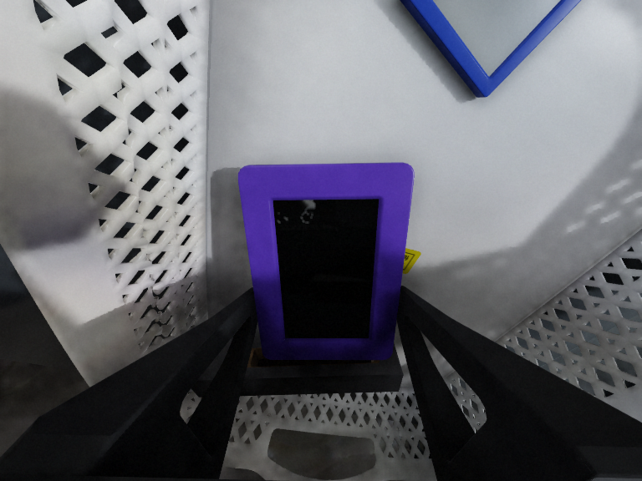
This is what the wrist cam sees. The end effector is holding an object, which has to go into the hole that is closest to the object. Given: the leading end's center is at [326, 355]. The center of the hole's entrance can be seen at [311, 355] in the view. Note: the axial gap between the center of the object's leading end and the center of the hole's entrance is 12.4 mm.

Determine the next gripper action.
Tilt the object's tail end 5.4° to the left and 13.4° toward the viewer, pivoting on its leading end. Move the object 9.2 mm to the left and 8.9 mm away from the viewer. Then slide it straight in.
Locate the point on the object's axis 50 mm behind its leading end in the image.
[326, 280]
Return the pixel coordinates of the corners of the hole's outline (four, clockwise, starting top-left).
[254, 348], [371, 344], [374, 362], [249, 366]
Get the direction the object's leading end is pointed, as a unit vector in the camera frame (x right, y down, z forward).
[0.02, 0.94, 0.33]
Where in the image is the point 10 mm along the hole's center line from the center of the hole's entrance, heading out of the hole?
[310, 346]
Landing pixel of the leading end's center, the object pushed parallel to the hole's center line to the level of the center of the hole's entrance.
[328, 366]
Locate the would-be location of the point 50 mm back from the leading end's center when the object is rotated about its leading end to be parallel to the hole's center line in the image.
[320, 297]
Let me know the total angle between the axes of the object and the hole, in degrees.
14.4°
